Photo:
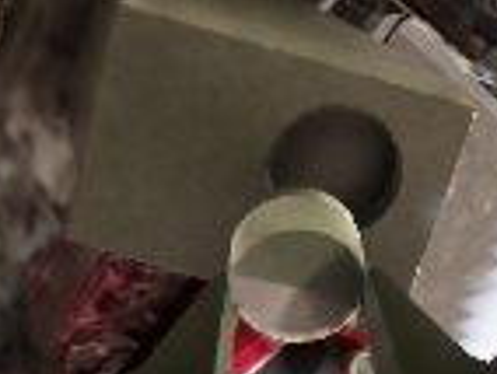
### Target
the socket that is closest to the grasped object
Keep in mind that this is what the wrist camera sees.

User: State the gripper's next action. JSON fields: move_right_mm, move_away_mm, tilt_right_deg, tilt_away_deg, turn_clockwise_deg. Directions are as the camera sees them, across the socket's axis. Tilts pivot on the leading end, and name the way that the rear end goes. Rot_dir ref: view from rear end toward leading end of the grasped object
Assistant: {"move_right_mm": 7.2, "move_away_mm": -4.0, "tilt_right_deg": -1, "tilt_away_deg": -4, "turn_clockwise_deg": 0}
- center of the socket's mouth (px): (334, 172)
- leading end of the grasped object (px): (295, 243)
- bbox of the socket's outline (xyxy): [266, 106, 402, 235]
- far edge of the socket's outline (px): (340, 235)
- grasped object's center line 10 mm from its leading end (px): (297, 278)
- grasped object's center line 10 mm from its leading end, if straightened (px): (296, 273)
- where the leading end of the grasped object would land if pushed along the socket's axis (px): (294, 199)
